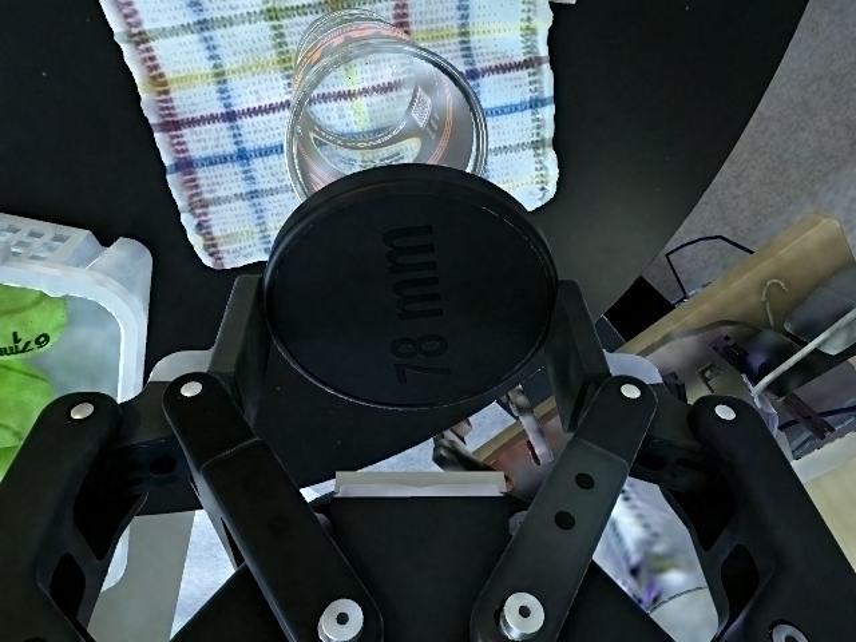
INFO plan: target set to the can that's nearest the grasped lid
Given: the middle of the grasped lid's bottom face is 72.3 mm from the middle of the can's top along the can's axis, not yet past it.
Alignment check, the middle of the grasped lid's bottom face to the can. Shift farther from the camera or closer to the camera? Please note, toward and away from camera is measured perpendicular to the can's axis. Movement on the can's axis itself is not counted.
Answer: Closer
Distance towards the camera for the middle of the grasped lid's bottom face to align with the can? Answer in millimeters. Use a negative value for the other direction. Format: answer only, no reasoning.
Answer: 17.1
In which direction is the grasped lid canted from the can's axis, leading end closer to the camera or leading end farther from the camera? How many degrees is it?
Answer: 7° closer
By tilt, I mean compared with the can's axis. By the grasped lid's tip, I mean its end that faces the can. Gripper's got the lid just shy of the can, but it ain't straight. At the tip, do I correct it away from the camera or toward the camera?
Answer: Away
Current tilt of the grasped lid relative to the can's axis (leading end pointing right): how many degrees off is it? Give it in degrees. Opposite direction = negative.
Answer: 10
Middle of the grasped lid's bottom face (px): (411, 293)
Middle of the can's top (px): (389, 153)
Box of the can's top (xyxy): [284, 40, 489, 248]
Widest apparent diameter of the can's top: 208 px
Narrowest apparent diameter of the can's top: 202 px
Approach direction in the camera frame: [-0.17, -0.52, 0.84]
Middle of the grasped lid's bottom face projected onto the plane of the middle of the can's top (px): (383, 203)
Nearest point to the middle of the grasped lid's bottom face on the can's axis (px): (422, 229)
